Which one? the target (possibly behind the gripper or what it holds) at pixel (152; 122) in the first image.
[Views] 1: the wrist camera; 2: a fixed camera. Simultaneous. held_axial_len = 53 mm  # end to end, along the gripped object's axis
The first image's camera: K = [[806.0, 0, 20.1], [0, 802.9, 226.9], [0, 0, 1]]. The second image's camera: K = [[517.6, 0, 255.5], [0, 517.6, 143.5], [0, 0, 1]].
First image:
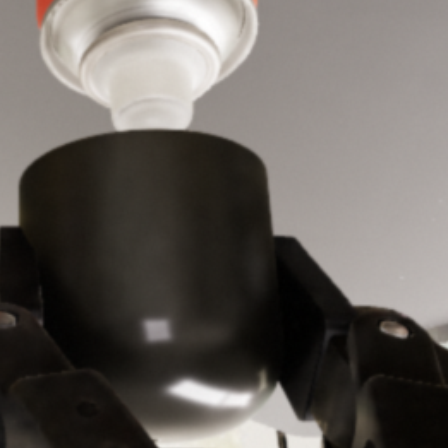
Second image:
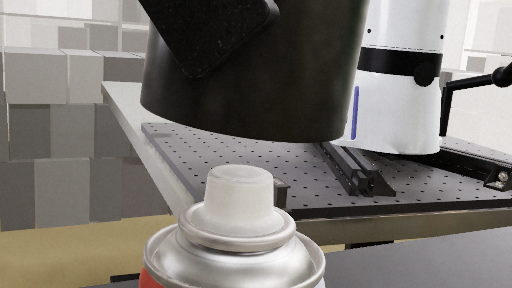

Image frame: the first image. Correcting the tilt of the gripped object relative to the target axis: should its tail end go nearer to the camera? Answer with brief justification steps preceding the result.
If it were straight, the gripped object would be seen about 61° from end-on
It's seen about 66° from end-on
Its tail end leans 66 - 61 = 5° further from the camera, so its leading end points nearer to the camera
So: Yes

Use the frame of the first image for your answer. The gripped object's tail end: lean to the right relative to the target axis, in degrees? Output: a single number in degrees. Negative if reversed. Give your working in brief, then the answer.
Leading end at [140, 186]
50 mm back along its center line: [151, 423]
If it were straight, that would be at [154, 419]
The difference has a component of 3.1 px to the left
At about 5.36 px/mm, that's 3.1 / 5.36 = 0.6 mm
Its tail end leans asin(0.6 / 50) = 1° that way, so its leading end points to the right
So: -1
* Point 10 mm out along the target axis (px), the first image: [155, 160]
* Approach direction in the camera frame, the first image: [0.02, -0.90, 0.45]
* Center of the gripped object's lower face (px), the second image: [242, 114]
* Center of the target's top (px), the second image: [241, 172]
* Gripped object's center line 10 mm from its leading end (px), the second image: [249, 76]
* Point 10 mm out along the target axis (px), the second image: [243, 136]
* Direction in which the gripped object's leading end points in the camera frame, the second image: [-0.16, 0.96, 0.24]
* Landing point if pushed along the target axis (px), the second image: [238, 175]
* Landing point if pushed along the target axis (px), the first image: [136, 122]

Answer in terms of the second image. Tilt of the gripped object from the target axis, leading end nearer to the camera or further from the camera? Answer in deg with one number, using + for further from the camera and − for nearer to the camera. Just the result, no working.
1
